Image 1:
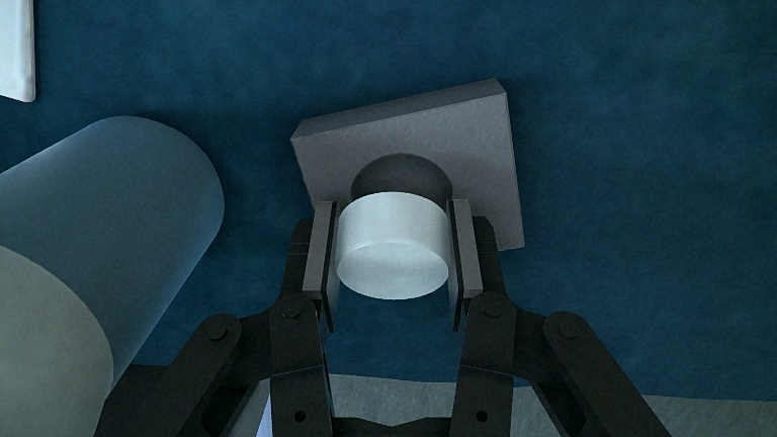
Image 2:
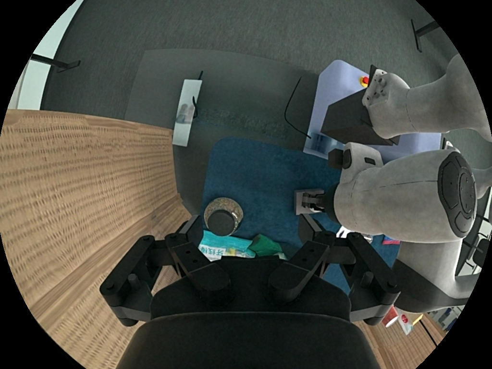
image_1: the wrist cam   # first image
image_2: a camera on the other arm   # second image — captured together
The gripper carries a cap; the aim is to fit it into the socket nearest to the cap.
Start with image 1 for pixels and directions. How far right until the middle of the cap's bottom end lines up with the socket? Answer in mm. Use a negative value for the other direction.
2.4
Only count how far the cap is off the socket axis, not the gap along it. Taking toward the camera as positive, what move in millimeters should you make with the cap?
-0.6 mm
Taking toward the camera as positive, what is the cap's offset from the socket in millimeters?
0.6 mm
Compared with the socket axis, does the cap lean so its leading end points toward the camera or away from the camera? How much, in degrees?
Toward, 25.9°
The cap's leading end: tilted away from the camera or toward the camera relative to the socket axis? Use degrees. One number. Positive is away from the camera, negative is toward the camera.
-25.9
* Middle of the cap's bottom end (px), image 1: [393, 227]
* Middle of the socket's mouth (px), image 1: [401, 203]
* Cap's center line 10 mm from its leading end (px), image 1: [393, 252]
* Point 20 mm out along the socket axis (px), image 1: [400, 230]
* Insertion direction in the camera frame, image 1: [0.03, -0.46, 0.89]
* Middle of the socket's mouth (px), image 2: [312, 201]
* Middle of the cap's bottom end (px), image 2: [315, 204]
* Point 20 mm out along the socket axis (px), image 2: [314, 204]
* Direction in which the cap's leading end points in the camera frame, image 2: [-0.04, 0.23, 0.97]
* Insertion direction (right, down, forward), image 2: [0.02, -0.21, 0.98]
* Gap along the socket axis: 19.1 mm
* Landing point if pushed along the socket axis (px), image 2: [312, 202]
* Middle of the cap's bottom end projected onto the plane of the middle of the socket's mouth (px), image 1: [394, 201]
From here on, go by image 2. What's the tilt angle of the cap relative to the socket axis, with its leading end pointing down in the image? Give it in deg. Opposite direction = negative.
25.7
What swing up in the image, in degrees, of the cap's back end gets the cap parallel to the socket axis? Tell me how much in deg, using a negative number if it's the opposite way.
-25.7
